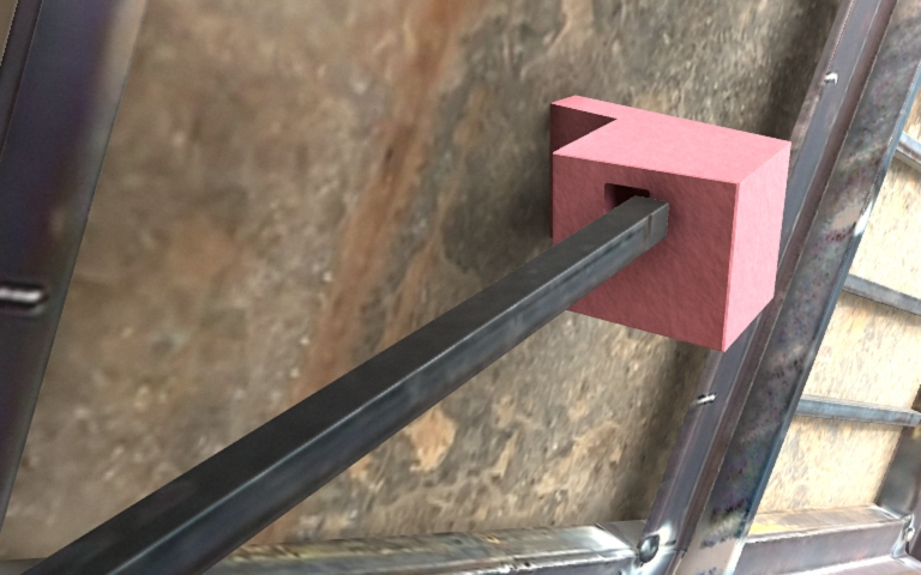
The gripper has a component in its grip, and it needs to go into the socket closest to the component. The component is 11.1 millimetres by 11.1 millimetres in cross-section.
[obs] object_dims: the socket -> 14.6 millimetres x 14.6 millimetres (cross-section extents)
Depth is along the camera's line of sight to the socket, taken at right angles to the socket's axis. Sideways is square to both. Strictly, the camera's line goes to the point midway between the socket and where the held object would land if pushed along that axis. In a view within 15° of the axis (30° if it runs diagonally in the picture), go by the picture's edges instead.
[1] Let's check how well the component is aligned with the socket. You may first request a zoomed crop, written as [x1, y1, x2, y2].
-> [600, 150, 760, 310]
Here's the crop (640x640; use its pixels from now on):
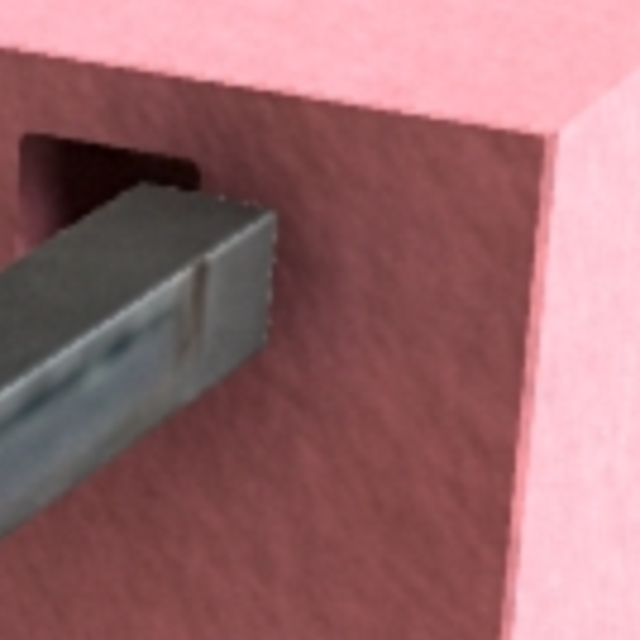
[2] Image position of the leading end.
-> [204, 264]
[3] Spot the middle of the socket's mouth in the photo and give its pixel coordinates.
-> [105, 238]
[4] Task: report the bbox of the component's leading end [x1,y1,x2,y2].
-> [130, 178, 280, 351]
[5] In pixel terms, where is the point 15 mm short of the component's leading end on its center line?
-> [108, 328]
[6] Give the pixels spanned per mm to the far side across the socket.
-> 11.6
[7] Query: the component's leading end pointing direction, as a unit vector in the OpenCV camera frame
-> [0.59, -0.35, 0.72]
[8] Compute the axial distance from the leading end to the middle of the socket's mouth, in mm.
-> 1.7
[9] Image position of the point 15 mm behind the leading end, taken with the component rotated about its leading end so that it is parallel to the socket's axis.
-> [110, 332]
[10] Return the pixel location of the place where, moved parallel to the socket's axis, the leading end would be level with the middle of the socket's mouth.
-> [214, 257]
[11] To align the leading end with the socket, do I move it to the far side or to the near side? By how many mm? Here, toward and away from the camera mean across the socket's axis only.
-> 6.6 mm to the far side
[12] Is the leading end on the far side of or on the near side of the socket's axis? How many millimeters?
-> 6.6 mm to the near side
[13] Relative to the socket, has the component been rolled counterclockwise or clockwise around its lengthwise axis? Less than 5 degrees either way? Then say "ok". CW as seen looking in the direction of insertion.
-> ok
